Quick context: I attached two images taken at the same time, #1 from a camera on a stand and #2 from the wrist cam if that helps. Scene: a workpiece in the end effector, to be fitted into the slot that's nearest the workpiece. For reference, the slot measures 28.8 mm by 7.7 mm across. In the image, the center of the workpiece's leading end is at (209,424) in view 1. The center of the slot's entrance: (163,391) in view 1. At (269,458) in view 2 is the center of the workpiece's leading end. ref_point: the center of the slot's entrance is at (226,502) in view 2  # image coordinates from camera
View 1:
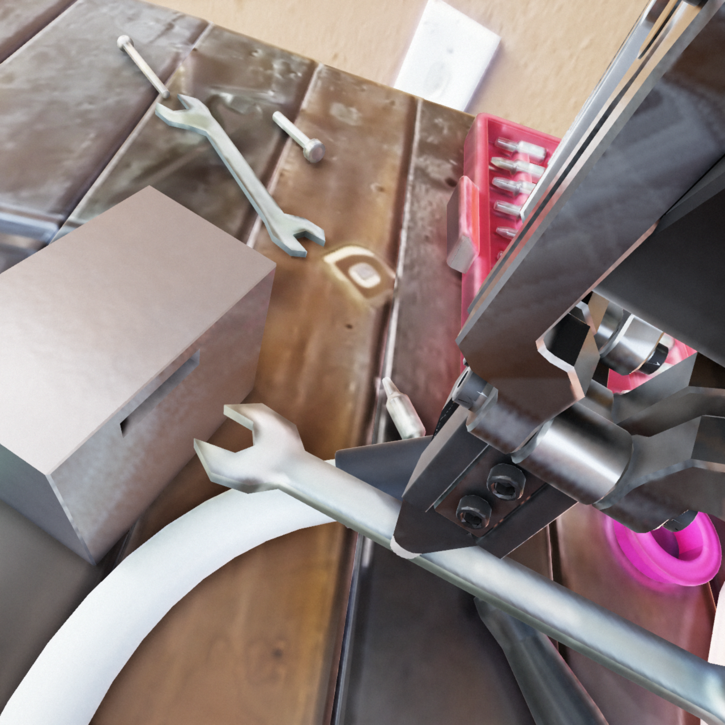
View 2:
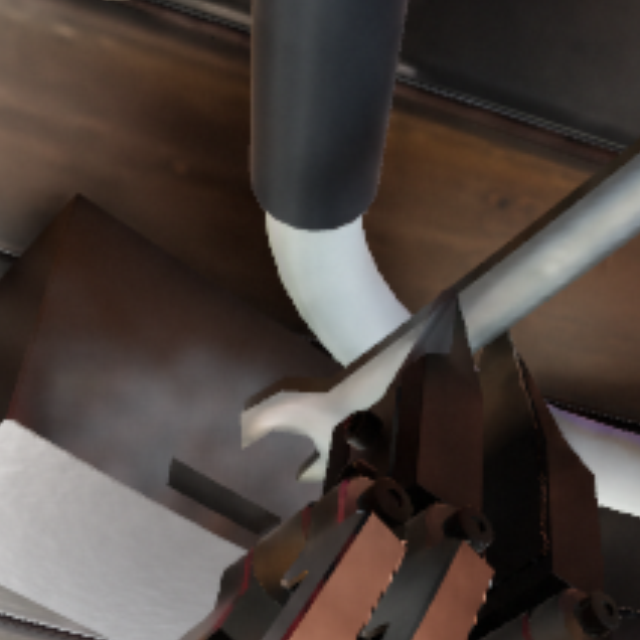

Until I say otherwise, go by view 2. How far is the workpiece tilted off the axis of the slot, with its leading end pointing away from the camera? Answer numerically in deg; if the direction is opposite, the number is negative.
6.4
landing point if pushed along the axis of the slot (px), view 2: (225,491)
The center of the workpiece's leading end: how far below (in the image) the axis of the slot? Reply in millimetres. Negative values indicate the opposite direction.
-2
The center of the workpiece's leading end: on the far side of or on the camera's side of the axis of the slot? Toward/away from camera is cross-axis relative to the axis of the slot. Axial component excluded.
far side
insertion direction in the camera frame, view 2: [-0.68, 0.62, 0.40]
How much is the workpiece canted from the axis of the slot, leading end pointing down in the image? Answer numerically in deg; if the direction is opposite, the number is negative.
-1.9
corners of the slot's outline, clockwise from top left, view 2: (171,456), (281,518), (280,546), (167,485)
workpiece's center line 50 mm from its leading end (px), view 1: (379,517)
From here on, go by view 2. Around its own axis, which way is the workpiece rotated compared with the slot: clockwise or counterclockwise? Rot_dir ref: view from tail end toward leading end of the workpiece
clockwise
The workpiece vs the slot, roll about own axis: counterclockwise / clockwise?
clockwise
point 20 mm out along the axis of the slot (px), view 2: (289,456)
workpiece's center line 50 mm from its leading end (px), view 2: (441,338)
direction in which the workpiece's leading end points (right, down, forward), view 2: [-0.65, 0.58, 0.50]
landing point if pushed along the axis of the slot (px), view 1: (164,395)
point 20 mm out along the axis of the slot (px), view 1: (226,433)
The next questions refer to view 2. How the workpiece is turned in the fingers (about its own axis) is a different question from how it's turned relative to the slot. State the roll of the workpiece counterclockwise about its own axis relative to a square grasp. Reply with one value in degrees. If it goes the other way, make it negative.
0.3
